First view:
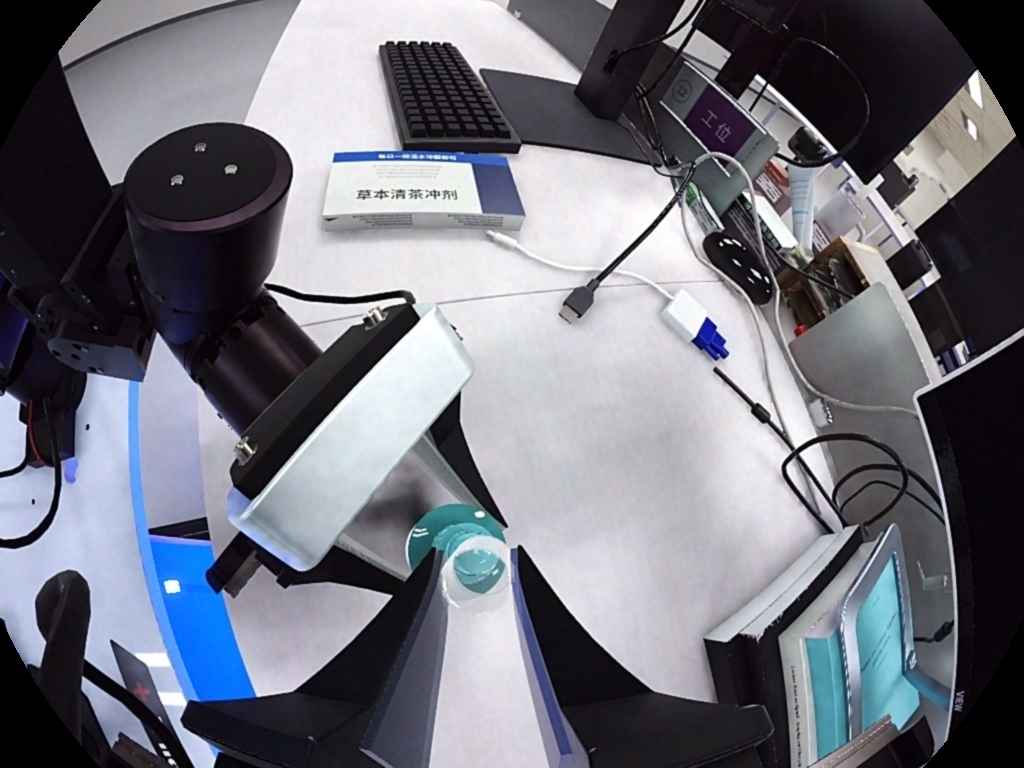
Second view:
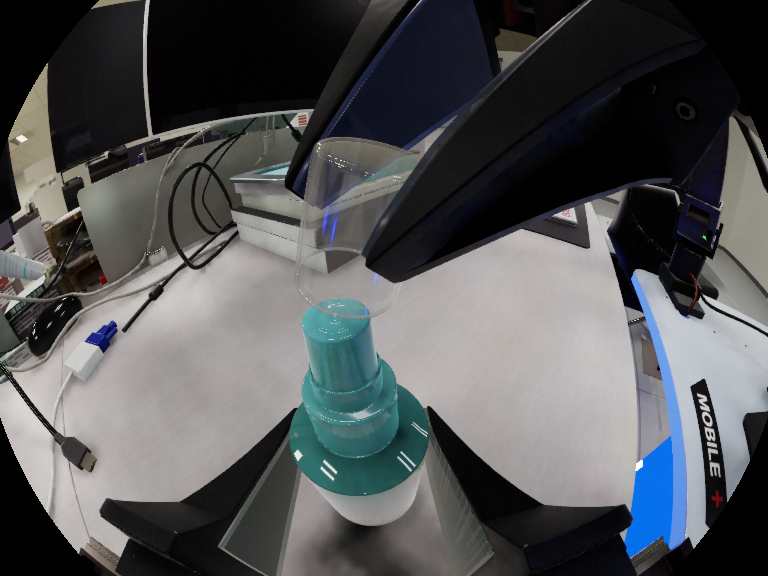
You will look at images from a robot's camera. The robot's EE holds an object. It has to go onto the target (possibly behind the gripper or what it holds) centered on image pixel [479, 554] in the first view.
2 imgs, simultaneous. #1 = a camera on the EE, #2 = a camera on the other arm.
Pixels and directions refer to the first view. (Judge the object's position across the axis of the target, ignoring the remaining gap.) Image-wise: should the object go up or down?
Up
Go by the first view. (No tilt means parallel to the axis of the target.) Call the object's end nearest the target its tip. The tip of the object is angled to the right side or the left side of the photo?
It is angled to the right side.
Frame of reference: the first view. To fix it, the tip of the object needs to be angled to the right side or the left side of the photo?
It needs to be angled to the left side.
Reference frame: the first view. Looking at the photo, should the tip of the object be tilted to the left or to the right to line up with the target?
To the left.
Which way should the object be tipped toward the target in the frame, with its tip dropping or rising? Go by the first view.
dropping
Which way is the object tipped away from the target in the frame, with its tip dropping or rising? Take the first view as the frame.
rising
